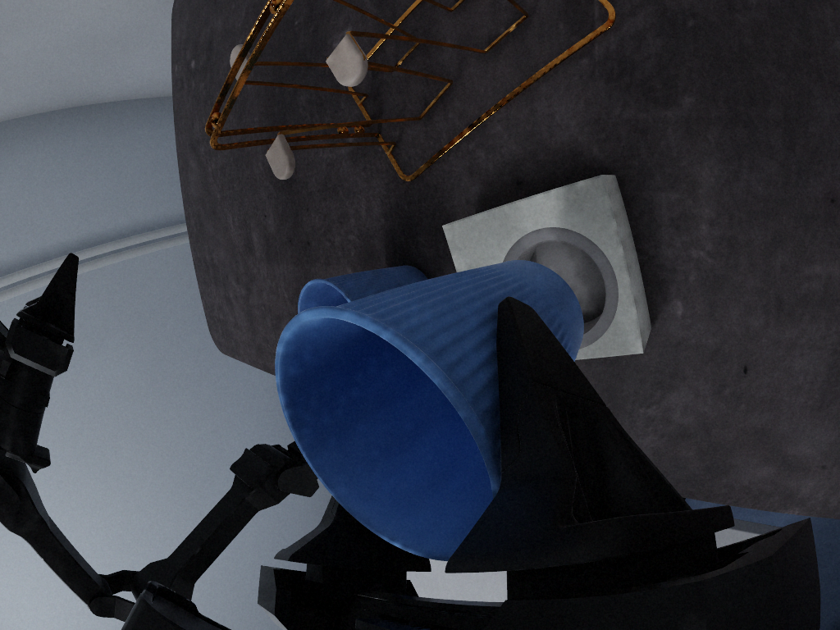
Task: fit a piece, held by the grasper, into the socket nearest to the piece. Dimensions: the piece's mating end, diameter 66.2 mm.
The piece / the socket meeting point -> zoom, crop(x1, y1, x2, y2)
crop(370, 100, 770, 500)
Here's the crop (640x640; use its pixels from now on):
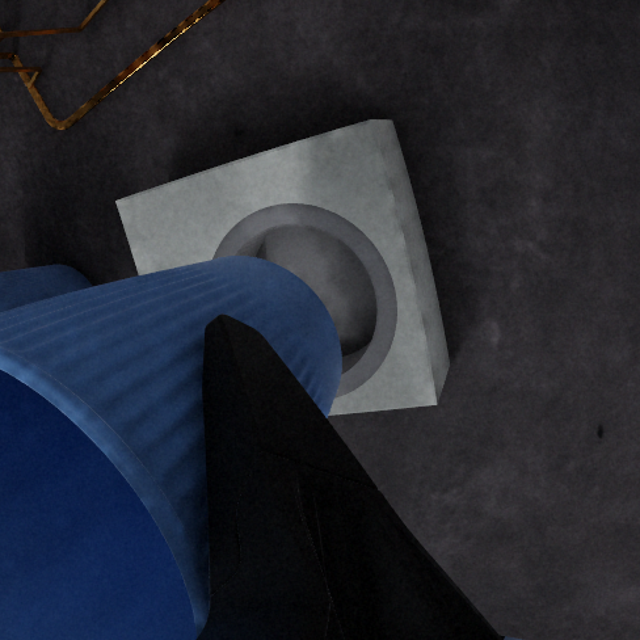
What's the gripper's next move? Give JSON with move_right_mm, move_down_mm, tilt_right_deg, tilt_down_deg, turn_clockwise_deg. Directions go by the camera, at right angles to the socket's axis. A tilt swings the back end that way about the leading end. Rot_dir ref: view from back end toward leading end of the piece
{"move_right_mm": -10.0, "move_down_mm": 9.4, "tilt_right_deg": 0, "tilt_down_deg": -2, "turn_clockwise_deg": 0}
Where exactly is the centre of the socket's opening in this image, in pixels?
(297, 306)
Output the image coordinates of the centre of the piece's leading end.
(249, 350)
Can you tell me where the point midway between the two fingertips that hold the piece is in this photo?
(103, 425)
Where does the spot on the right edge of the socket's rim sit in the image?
(376, 324)
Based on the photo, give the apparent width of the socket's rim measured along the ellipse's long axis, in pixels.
164
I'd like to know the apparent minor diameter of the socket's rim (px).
147
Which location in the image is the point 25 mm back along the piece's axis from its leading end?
(212, 383)
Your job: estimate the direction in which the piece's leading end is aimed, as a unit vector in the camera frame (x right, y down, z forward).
[0.60, -0.33, 0.72]
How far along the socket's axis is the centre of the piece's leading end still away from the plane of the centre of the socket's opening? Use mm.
77.1 mm
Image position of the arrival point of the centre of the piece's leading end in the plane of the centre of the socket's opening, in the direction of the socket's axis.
(323, 289)
